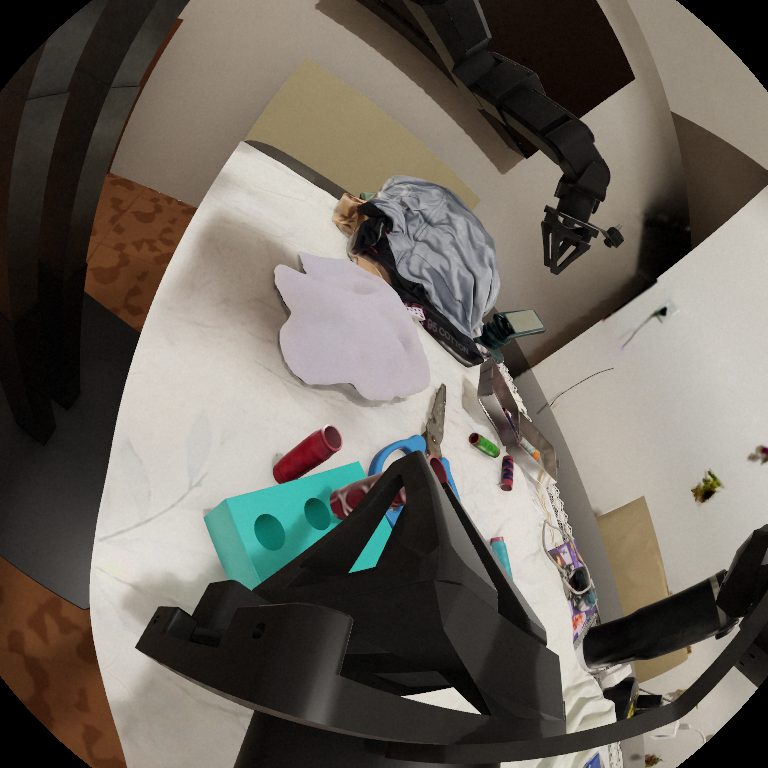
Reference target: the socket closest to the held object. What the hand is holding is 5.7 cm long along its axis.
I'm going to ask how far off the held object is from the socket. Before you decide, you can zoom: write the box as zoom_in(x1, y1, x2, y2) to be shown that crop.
zoom_in(280, 470, 380, 570)
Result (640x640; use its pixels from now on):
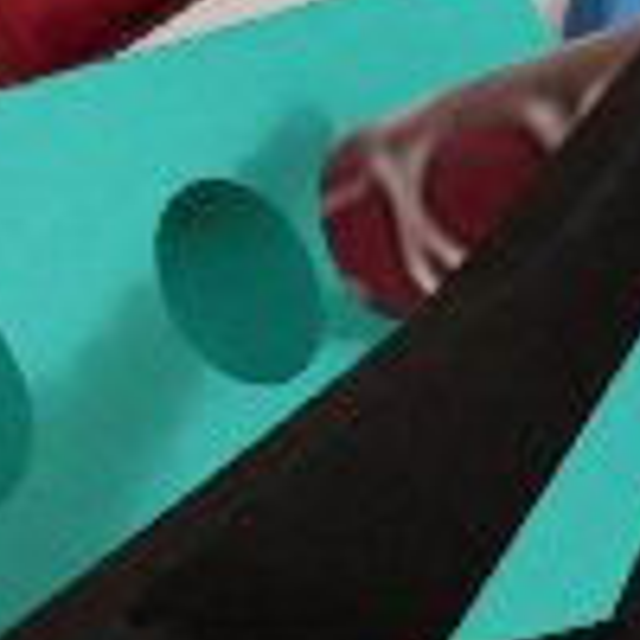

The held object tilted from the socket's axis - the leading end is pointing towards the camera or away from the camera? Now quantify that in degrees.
3 degrees towards

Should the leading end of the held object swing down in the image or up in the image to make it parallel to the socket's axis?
Down

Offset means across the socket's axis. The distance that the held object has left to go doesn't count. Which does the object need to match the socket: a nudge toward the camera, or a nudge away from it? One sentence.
It needs a nudge toward the camera.

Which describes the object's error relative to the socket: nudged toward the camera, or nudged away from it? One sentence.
It's nudged away from the camera.
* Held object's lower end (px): x=382, y=225
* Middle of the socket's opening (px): x=241, y=281
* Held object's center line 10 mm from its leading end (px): x=472, y=198
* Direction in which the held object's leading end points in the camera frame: [-0.74, 0.43, 0.52]
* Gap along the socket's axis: 10 mm
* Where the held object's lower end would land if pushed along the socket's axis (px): x=306, y=259
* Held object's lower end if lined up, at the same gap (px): x=315, y=247
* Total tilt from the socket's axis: 7 degrees
